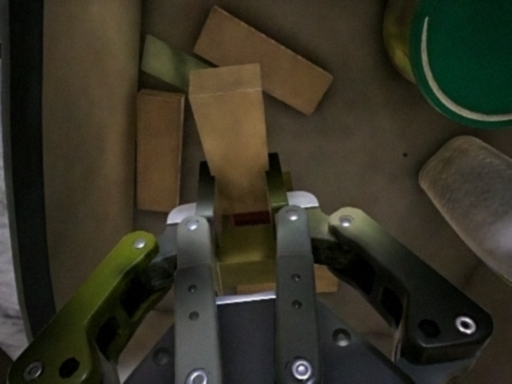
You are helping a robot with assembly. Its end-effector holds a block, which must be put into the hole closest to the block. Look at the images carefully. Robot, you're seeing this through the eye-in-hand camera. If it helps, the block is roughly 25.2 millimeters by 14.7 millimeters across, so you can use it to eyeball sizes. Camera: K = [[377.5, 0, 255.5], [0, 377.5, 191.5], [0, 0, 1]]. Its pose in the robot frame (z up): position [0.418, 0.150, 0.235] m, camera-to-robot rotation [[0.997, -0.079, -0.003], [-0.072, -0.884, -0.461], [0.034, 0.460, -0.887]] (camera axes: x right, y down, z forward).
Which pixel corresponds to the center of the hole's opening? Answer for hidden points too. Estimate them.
(255, 210)
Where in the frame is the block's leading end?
(246, 200)
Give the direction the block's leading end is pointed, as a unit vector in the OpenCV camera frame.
[0.08, 0.58, 0.81]
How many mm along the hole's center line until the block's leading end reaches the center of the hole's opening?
1.9 mm
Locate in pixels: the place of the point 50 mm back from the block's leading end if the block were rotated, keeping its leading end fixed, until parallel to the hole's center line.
(239, 142)
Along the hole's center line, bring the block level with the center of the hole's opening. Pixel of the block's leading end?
(247, 202)
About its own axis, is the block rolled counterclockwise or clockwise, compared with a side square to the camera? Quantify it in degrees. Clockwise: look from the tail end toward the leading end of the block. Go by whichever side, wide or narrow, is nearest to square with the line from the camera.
Clockwise, 6°
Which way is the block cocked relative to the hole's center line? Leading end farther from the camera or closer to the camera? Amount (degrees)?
Closer, 7°
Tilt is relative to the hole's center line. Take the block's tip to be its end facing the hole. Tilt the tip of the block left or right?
Left
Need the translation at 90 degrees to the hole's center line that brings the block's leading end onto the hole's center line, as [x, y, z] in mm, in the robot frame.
[4.1, -2.8, 4.2]
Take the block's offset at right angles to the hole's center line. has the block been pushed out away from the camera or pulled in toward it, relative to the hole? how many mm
pushed out away from the camera, 5.2 mm
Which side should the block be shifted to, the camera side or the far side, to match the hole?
The camera side, 5.2 mm.
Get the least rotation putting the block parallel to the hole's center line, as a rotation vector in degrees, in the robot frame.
[7, 1, -2]
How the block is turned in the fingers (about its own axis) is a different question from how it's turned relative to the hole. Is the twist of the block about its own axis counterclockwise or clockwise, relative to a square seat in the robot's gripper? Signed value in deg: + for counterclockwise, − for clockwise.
-1
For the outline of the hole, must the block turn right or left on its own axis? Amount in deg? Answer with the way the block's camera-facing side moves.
0°
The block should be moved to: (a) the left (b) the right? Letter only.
b
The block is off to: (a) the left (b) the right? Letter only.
a
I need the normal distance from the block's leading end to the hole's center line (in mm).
6.5 mm
